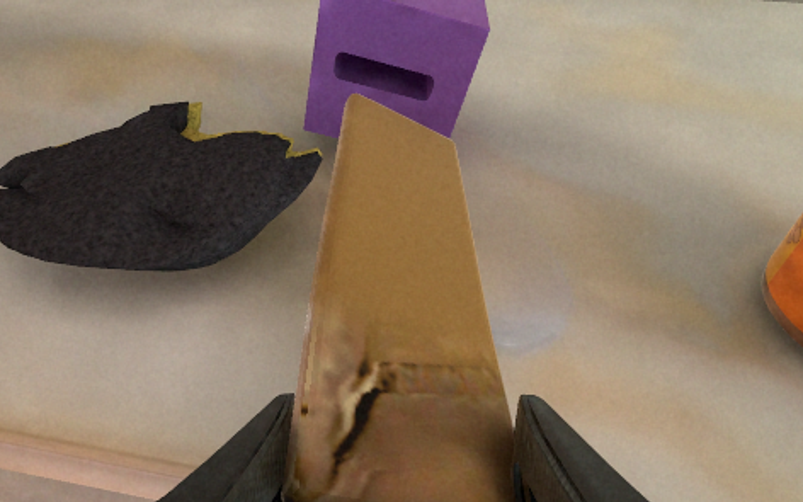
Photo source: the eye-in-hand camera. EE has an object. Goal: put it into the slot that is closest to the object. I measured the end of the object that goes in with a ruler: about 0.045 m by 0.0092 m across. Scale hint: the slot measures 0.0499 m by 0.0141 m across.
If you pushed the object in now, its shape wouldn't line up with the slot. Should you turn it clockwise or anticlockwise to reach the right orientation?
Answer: Turn it anticlockwise.
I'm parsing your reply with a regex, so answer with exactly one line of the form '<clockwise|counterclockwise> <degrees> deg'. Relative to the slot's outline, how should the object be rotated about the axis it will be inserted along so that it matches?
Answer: counterclockwise 13 deg
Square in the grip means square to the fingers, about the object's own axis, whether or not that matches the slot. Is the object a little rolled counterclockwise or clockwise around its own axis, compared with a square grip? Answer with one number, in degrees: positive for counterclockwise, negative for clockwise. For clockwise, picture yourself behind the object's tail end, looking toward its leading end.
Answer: -28
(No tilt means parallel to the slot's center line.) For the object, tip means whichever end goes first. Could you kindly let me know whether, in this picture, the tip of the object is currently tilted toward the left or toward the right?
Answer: The tip is tilted toward the left.
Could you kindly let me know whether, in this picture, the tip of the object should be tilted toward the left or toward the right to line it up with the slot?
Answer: The tip should be tilted toward the right.
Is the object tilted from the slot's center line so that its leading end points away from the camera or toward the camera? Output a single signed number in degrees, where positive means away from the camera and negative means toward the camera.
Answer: 6
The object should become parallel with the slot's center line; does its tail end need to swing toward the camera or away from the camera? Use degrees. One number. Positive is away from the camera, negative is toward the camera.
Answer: 6
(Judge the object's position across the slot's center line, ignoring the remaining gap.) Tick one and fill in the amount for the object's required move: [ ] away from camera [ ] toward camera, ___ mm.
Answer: Away from camera, 17.8 mm
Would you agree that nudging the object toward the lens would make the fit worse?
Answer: Yes
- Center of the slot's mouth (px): (384, 77)
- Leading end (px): (401, 125)
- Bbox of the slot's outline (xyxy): [332, 50, 436, 102]
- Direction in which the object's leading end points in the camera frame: [-0.03, -0.66, 0.75]
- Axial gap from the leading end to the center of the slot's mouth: 71.1 mm
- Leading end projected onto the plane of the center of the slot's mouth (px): (407, 43)
